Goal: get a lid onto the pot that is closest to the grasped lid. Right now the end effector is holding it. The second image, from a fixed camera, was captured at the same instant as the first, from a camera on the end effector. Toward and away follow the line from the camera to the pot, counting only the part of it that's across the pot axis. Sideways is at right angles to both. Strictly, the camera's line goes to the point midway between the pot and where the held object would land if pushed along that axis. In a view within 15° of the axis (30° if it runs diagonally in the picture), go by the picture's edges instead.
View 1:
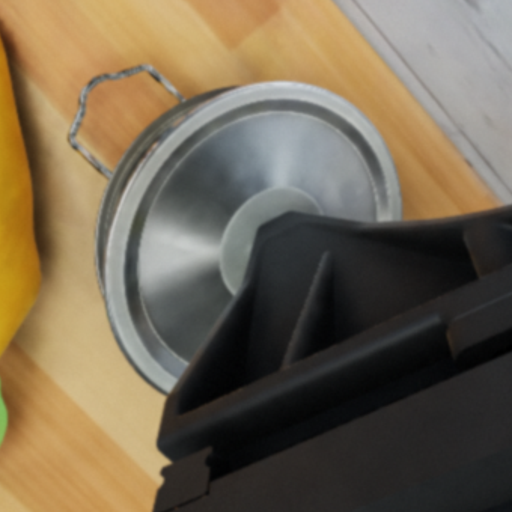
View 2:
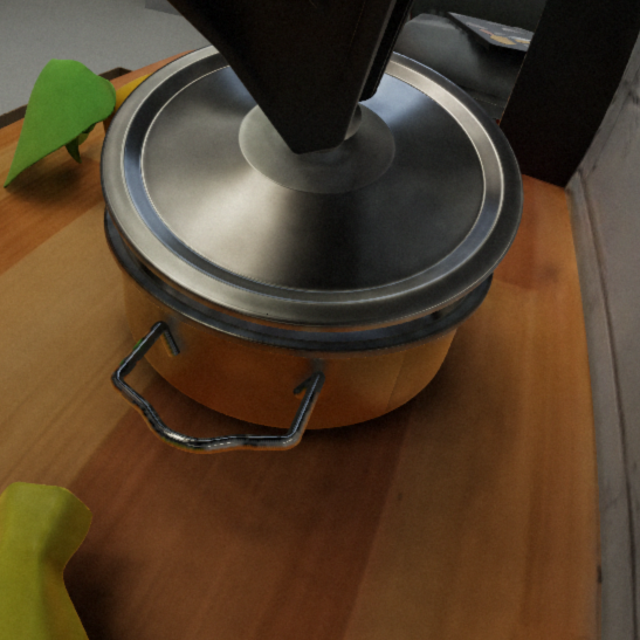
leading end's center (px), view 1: [270, 242]
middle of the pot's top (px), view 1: [252, 233]
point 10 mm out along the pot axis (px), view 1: [259, 237]
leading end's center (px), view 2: [316, 150]
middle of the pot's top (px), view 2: [304, 211]
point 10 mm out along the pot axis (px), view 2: [310, 176]
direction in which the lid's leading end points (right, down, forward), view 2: [-0.21, 0.67, 0.71]
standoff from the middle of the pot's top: 18 mm
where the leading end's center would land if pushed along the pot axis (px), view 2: [304, 214]
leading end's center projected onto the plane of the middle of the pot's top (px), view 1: [257, 234]
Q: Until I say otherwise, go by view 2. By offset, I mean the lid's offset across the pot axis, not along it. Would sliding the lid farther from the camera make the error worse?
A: No
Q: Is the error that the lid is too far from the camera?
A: No
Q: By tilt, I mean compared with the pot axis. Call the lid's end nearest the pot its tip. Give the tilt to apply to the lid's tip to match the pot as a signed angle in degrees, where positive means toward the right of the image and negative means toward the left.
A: -2°
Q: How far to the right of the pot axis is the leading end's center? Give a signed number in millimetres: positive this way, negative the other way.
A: 0
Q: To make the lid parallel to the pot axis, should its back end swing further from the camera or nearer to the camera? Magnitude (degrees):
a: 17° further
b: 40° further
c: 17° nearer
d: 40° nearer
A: a
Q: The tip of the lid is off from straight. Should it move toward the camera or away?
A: toward
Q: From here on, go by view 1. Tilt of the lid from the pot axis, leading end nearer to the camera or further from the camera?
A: nearer
